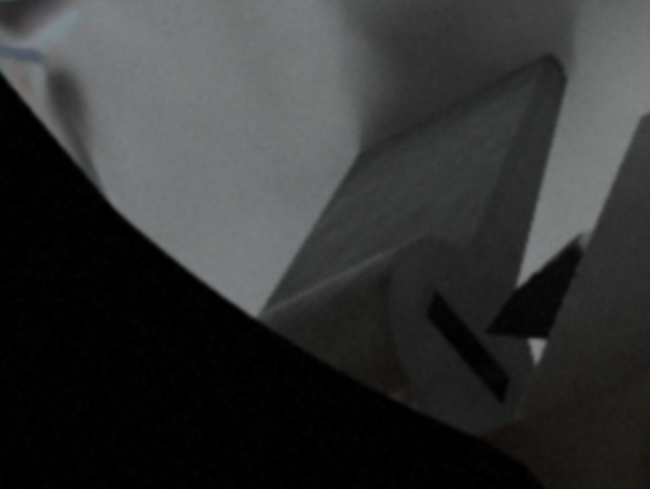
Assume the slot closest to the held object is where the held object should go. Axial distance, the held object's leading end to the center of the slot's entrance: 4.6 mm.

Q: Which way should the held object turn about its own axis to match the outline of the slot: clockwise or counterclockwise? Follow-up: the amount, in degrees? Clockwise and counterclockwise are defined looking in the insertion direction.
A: counterclockwise, 6 degrees
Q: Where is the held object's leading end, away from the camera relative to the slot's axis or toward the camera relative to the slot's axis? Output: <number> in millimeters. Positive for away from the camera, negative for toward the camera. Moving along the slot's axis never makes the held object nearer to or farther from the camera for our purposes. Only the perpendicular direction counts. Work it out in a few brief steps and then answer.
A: Leading end at [483, 333], slot at [469, 347]
Gap along the axis ≈ 4.6 mm
Pushed straight in, it lands at [451, 348]
Its miss has a component of 16.4 px toward the camera
Scale that way ≈ 4.6 px/mm
Offset = 16.4 / 4.6 = 3.6 mm
Final answer: -3.6
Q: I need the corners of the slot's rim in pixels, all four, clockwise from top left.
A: [435, 290], [509, 377], [502, 404], [426, 315]
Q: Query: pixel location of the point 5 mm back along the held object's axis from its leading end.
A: [519, 320]
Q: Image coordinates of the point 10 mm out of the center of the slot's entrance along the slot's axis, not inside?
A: [539, 316]
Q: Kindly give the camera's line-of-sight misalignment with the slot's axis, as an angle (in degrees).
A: 59 degrees
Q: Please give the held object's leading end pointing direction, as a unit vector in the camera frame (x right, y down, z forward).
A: [-0.83, 0.35, 0.43]
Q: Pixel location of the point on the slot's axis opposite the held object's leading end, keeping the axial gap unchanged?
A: [501, 333]
